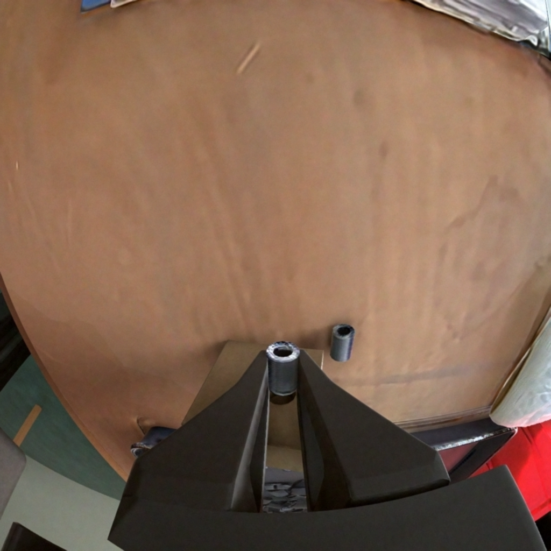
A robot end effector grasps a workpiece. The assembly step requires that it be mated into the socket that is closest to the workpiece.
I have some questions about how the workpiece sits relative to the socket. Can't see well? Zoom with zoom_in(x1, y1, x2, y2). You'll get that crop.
zoom_in(220, 330, 360, 470)
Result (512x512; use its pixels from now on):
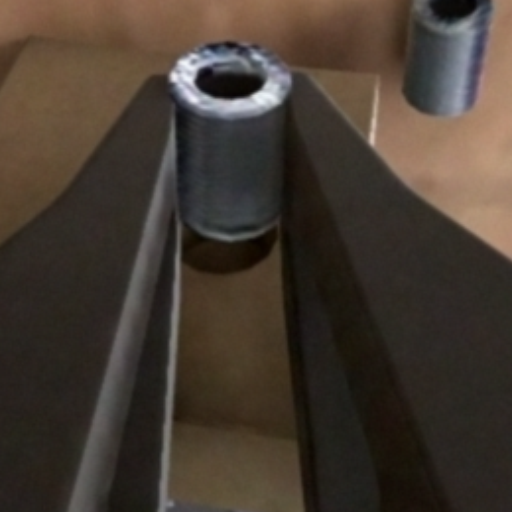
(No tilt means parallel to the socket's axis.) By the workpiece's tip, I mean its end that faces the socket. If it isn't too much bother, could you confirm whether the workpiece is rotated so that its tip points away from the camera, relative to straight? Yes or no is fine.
No
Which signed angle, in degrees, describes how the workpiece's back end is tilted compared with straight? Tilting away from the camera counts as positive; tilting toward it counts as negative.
+4°
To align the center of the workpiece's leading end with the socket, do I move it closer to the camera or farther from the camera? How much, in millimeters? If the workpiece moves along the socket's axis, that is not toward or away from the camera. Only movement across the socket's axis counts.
farther, 9 mm
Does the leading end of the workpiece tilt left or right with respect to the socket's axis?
left
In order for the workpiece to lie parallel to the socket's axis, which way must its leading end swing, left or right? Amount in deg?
right, 2°
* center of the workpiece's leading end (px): (229, 202)
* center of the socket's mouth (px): (222, 229)
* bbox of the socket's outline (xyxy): [166, 187, 278, 274]
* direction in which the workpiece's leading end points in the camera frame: [0.02, 0.92, 0.39]
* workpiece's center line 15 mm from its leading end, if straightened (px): (224, 109)
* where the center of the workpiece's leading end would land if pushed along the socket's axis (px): (234, 284)
